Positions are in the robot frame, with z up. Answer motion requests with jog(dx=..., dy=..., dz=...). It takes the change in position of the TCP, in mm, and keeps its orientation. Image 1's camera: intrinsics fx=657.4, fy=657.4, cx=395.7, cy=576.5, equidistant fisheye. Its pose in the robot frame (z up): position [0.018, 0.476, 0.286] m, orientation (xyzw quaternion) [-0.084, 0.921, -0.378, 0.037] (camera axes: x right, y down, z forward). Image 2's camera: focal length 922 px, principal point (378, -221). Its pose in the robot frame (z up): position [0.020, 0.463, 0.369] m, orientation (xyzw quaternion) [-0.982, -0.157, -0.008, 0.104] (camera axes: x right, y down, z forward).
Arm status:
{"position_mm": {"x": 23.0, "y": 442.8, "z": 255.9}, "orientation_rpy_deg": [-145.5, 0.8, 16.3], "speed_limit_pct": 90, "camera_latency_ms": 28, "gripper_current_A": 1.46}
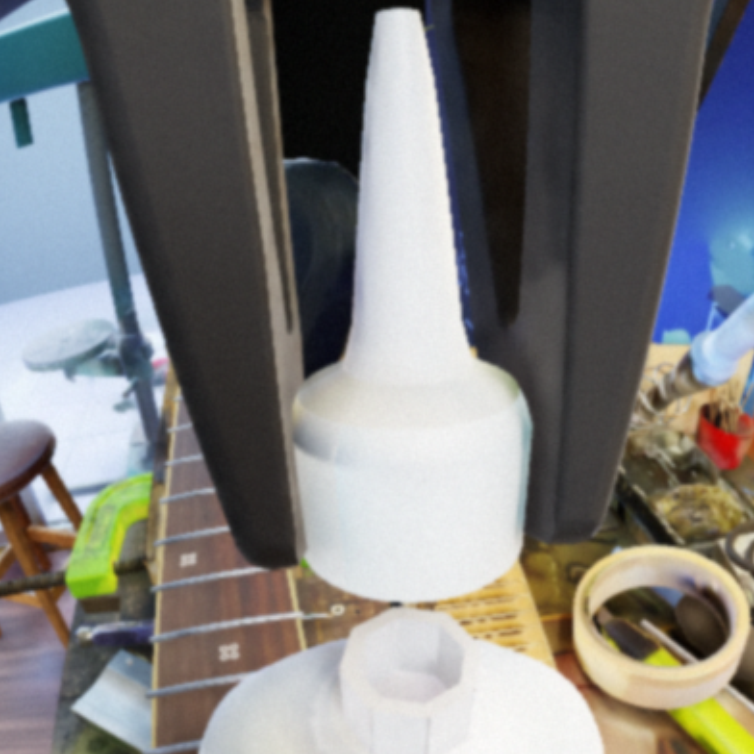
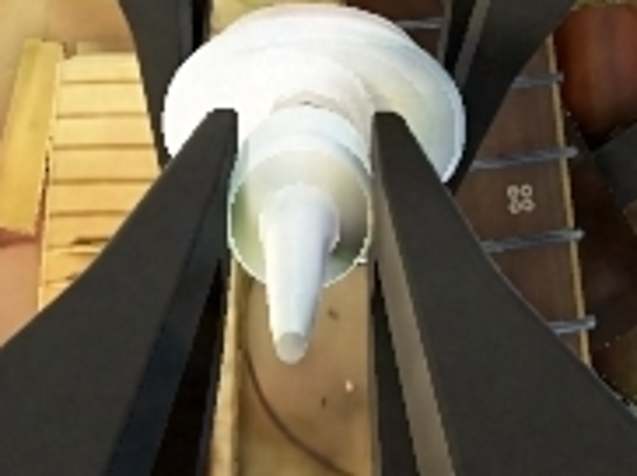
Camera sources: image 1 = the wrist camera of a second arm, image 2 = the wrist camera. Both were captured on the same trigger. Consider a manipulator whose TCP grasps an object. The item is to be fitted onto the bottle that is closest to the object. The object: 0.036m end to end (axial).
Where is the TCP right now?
{"x": 23.0, "y": 442.8, "z": 255.9}
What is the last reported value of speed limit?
90%
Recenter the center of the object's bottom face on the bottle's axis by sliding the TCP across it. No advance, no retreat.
jog(dx=-0.5, dy=2.1, dz=0.0)
